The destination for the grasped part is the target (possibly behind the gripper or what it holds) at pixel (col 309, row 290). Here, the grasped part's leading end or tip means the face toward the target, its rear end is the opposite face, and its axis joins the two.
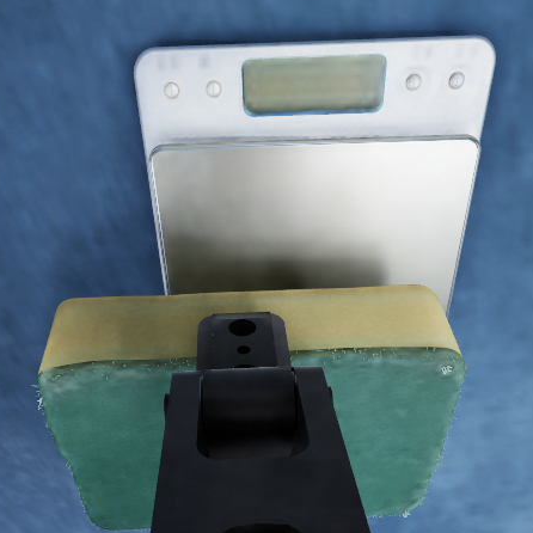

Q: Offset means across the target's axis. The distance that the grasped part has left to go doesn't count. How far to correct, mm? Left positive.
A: -21 mm
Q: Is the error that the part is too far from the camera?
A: Yes
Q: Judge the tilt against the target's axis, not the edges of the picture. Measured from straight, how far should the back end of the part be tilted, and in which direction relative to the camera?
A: 6°, toward the camera
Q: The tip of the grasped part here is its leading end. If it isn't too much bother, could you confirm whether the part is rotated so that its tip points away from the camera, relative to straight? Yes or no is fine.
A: No
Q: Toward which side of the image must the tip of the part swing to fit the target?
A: Right
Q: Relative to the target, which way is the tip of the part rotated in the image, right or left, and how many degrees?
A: Left, 3 degrees
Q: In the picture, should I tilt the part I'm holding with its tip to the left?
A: No
